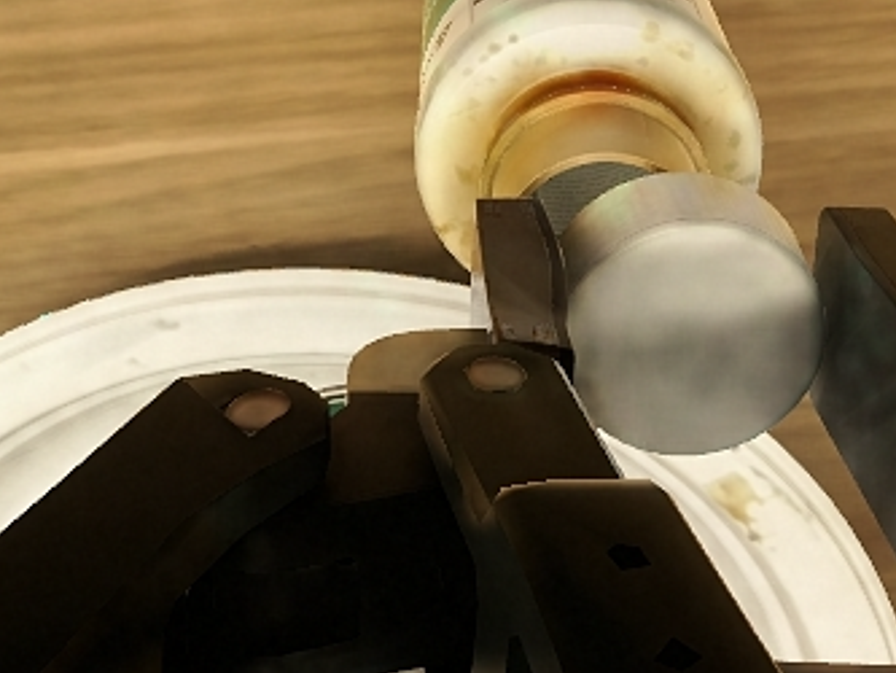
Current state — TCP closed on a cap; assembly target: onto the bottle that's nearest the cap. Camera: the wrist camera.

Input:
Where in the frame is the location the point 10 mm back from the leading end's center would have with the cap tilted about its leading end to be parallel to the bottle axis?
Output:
(684, 341)
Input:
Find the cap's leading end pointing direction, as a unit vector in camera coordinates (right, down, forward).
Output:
[-0.04, -0.30, 0.95]
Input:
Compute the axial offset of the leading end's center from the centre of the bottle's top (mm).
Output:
5.8 mm
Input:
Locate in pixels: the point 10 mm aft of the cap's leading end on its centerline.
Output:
(691, 338)
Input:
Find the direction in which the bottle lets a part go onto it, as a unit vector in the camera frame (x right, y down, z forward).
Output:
[0.02, -0.33, 0.94]
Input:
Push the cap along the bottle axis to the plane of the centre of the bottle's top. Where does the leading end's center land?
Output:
(665, 261)
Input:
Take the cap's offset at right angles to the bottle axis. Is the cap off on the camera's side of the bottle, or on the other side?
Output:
the other side
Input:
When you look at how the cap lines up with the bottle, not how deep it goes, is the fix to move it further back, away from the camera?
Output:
No
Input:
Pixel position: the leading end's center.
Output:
(672, 289)
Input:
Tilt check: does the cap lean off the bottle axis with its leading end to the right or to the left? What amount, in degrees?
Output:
left, 4°
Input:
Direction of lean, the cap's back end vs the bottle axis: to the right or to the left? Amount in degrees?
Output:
right, 4°
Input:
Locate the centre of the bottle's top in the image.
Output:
(604, 245)
